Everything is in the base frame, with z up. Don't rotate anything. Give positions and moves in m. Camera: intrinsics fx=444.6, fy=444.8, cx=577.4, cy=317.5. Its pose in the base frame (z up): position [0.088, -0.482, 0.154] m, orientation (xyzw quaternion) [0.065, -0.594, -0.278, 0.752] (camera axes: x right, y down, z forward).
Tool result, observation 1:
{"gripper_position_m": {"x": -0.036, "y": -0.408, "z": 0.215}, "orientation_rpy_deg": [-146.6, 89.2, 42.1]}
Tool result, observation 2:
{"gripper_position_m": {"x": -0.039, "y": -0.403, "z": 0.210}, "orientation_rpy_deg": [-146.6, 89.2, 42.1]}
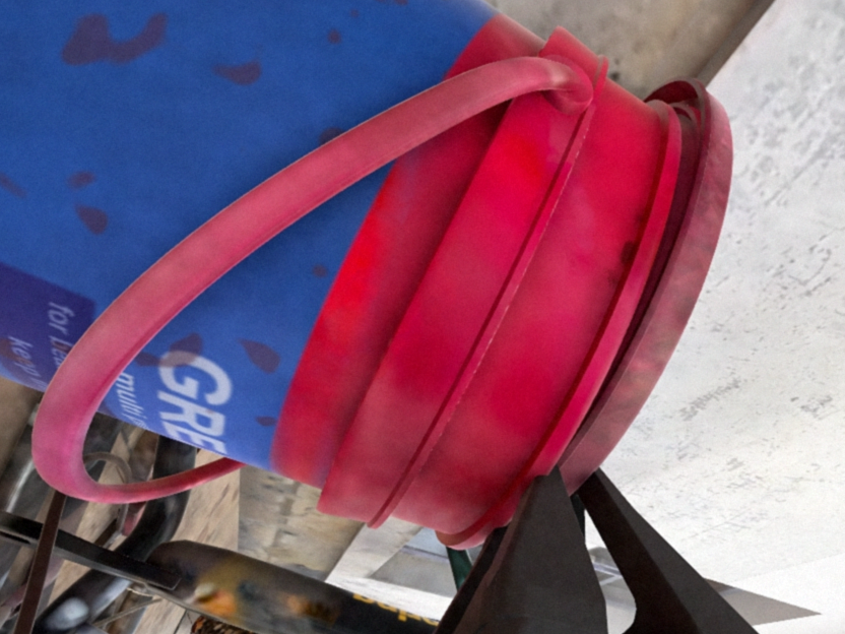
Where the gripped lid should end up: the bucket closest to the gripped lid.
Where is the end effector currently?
{"x": -0.039, "y": -0.403, "z": 0.210}

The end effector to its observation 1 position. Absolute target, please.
{"x": -0.036, "y": -0.408, "z": 0.215}
